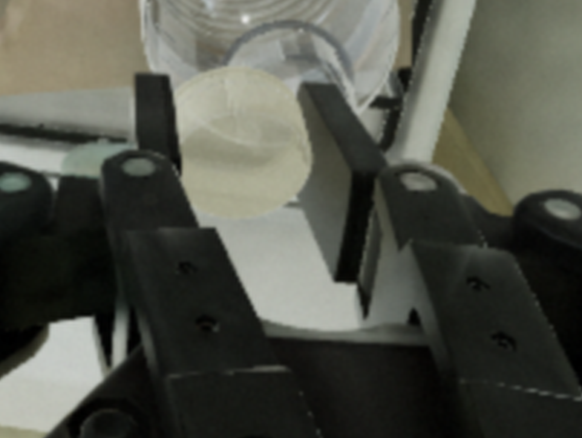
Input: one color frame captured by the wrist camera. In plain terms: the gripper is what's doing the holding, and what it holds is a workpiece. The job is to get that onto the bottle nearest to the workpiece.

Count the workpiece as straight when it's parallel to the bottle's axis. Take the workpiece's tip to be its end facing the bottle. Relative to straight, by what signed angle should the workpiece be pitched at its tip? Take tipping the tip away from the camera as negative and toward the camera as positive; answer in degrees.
-7.9°

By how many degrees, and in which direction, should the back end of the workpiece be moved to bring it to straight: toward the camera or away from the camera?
7.9°, toward the camera

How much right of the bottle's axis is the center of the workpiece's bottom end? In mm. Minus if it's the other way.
-12.3

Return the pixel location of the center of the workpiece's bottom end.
(231, 124)

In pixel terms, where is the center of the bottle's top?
(291, 107)

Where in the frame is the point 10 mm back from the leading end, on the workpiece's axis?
(237, 156)

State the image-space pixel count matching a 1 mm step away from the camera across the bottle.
4.4

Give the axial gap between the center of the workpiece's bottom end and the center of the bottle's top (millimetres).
3.7

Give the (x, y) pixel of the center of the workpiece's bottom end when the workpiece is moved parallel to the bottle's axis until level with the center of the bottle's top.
(230, 115)

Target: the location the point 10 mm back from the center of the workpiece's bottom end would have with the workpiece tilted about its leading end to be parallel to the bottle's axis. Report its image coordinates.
(235, 151)
